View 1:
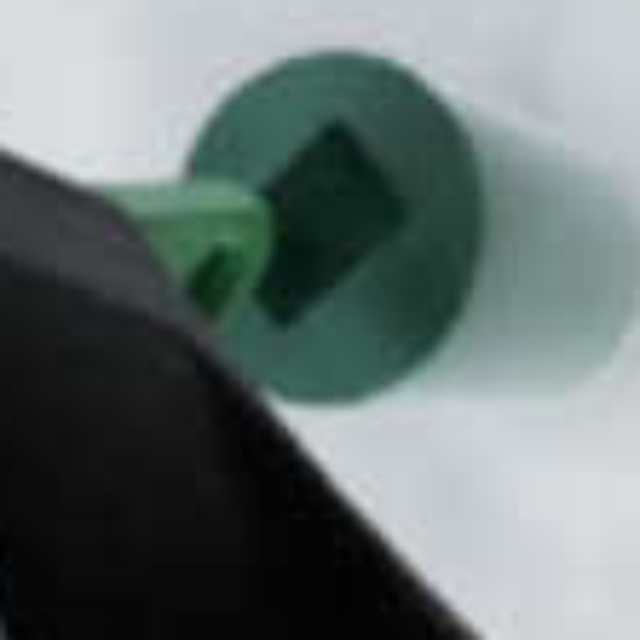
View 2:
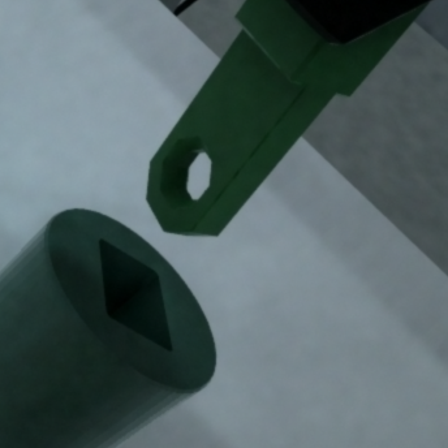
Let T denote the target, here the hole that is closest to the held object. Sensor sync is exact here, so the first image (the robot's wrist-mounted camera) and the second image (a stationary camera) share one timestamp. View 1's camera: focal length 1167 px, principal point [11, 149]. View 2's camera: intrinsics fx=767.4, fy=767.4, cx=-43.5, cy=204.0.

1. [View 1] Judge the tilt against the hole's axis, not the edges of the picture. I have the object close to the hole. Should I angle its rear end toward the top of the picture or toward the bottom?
Top

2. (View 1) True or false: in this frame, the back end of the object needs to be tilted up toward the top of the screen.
True

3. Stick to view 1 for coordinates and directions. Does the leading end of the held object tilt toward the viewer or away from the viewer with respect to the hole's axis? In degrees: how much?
9° away

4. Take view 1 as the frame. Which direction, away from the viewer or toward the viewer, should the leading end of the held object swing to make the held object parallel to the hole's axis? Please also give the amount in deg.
9° toward

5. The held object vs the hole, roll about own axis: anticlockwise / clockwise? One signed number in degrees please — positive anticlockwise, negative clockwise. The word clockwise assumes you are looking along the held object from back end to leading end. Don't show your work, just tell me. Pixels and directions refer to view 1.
17

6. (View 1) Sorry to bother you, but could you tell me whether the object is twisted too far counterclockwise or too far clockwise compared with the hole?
Counterclockwise

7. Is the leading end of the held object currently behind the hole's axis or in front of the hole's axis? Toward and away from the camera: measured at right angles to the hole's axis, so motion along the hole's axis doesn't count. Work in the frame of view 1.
in front

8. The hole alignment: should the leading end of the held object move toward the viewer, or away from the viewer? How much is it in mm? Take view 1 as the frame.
1 mm away
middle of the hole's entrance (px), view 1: [308, 224]
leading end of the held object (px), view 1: [233, 266]
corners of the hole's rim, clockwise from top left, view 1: [215, 233], [337, 113], [416, 214], [279, 334]
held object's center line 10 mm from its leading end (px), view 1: [185, 273]
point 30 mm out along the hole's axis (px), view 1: [138, 190]
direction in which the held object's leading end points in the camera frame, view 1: [0.63, 0.01, 0.78]
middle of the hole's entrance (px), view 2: [134, 292]
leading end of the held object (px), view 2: [166, 218]
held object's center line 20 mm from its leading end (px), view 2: [233, 130]
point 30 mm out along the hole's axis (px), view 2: [258, 187]
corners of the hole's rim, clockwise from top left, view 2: [98, 236], [157, 272], [173, 353], [106, 315]
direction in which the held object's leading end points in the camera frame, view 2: [-0.38, 0.72, 0.59]
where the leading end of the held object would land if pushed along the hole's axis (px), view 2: [111, 267]
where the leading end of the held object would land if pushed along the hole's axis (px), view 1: [310, 278]

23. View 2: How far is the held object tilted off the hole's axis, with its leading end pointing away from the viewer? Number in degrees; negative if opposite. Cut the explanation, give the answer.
7

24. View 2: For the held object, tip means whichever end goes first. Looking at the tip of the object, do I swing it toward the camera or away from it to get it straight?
Toward
